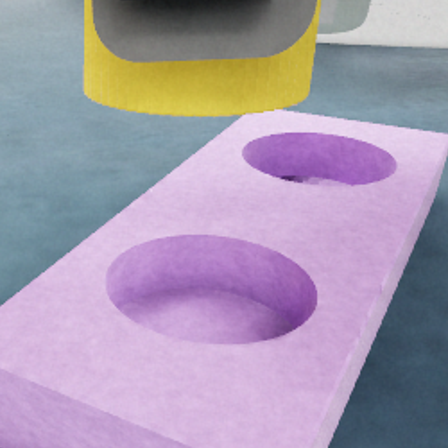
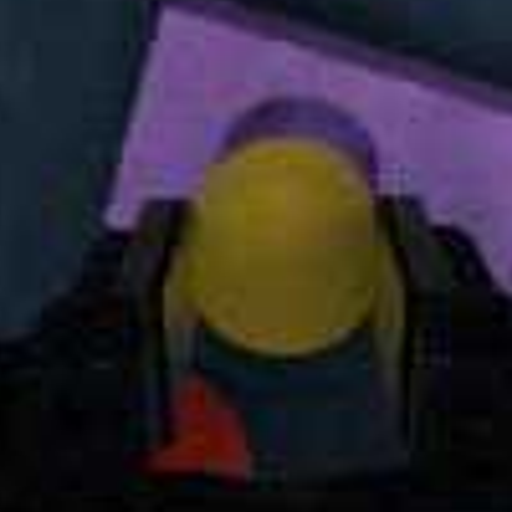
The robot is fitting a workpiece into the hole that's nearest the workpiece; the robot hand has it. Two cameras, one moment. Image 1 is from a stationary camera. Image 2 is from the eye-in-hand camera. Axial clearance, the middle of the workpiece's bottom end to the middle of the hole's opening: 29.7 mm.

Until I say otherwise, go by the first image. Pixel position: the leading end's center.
(193, 90)
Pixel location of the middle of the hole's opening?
(208, 282)
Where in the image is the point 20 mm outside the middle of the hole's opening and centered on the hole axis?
(221, 161)
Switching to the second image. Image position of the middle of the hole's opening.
(297, 175)
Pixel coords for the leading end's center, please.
(285, 221)
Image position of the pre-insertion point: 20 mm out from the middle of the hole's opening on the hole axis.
(288, 221)
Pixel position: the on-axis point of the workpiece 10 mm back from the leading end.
(284, 249)
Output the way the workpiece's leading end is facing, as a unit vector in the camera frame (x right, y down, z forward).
[0.01, -0.37, 0.93]
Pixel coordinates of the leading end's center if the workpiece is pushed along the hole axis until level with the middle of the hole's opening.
(298, 153)
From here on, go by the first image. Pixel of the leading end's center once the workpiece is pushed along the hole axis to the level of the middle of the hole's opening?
(178, 278)
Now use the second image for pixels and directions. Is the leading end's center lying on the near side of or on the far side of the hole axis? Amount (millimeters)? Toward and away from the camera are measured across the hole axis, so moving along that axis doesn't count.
5 mm to the near side
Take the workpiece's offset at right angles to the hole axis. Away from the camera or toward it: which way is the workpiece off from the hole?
toward
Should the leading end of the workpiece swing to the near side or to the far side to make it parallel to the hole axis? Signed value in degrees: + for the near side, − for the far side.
2
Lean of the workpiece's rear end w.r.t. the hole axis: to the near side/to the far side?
near side
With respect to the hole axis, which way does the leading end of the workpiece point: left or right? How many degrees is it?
4 degrees left
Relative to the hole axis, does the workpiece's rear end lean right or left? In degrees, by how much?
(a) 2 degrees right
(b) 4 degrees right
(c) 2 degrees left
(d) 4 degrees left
b
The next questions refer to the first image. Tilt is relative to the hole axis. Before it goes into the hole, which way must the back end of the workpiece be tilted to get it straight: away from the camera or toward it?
The back end must be tilted 4° toward the camera.
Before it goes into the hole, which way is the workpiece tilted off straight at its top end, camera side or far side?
Far side
